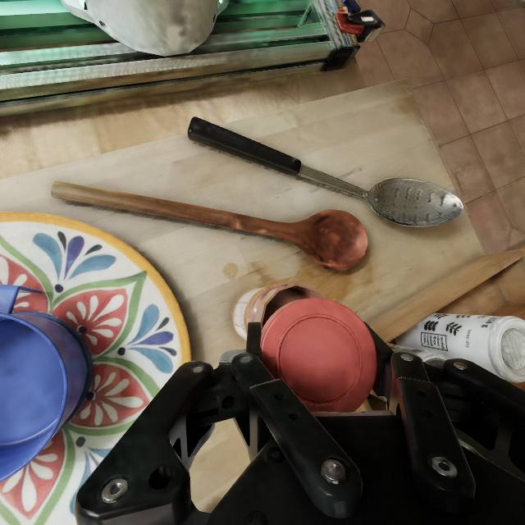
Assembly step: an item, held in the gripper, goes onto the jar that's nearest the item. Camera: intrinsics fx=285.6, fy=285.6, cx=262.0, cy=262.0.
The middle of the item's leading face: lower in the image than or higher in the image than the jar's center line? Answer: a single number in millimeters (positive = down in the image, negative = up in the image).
14.3
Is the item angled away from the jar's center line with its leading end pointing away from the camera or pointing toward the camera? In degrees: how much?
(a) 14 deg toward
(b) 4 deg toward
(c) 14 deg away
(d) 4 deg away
c
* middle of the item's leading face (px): (310, 353)
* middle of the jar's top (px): (298, 323)
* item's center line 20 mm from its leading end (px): (319, 357)
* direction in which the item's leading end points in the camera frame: [-0.03, 0.20, 0.98]
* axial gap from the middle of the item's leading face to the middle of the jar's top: 29.1 mm
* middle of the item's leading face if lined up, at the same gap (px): (318, 326)
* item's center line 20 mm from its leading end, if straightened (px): (329, 360)
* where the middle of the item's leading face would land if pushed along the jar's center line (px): (291, 345)
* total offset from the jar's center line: 14.4 mm
